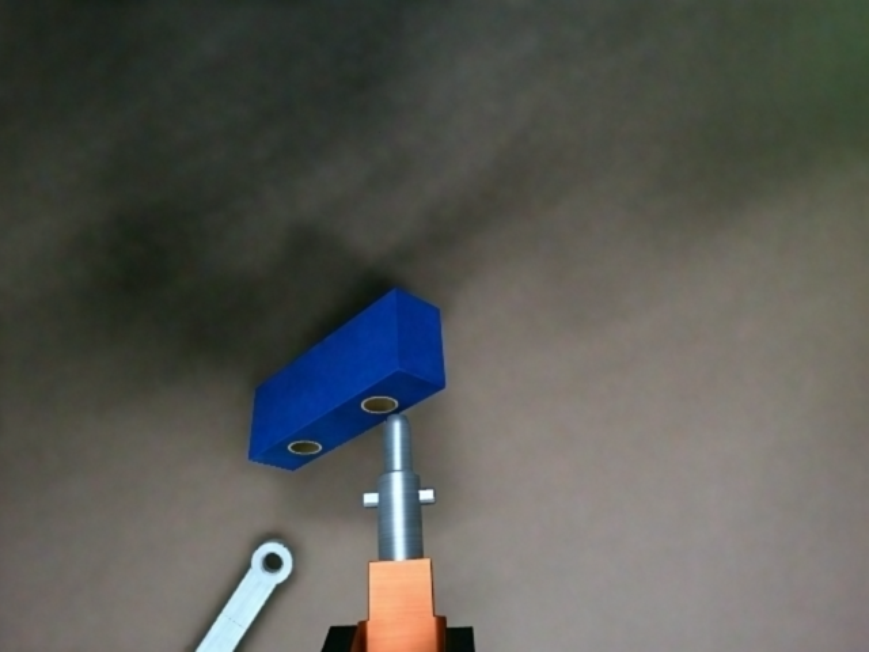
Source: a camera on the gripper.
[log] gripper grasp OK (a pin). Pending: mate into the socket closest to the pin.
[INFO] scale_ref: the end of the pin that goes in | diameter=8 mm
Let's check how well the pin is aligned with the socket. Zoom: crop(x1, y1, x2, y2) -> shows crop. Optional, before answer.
crop(320, 390, 470, 540)
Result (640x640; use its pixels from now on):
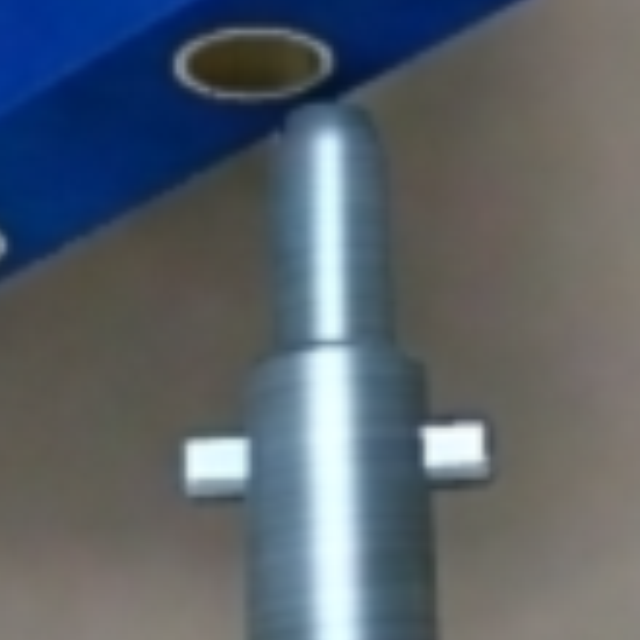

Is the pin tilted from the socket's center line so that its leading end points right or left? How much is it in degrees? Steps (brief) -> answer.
Leading end at (328, 113)
30 mm back along its center line: (340, 555)
If it were straight, that would be at (342, 546)
The difference has a component of 2.0 px left
At about 15.94 px/mm, that's 2.0 / 15.94 = 0.1 mm
Its rear end leans asin(0.1 / 30) = 0° that way
=> 0°

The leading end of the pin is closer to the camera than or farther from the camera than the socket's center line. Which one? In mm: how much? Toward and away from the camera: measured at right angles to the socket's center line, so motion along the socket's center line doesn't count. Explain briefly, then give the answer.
Leading end at (328, 113), socket at (253, 64)
Gap along the axis ≈ 3.1 mm
Pushed straight in, it lands at (326, 73)
Its miss has a component of 11.5 px farther from the camera
Scale that way ≈ 6.46 px/mm
Offset = 11.5 / 6.46 = 1.8 mm
=> Farther, 1.8 mm

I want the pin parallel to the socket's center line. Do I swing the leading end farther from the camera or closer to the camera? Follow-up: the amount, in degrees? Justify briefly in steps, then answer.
Leading end at (328, 113)
30 mm back along its center line: (340, 555)
If it were straight, that would be at (342, 546)
The difference has a component of 10.4 px farther from the camera
At about 4.73 px/mm, that's 10.4 / 4.73 = 2.2 mm
Its rear end leans asin(2.2 / 30) = 4° that way, so its leading end points closer to the camera
=> Farther, 4°
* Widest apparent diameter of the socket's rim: 138 px
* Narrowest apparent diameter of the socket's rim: 62 px
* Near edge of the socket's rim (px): (252, 32)
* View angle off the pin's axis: 69°
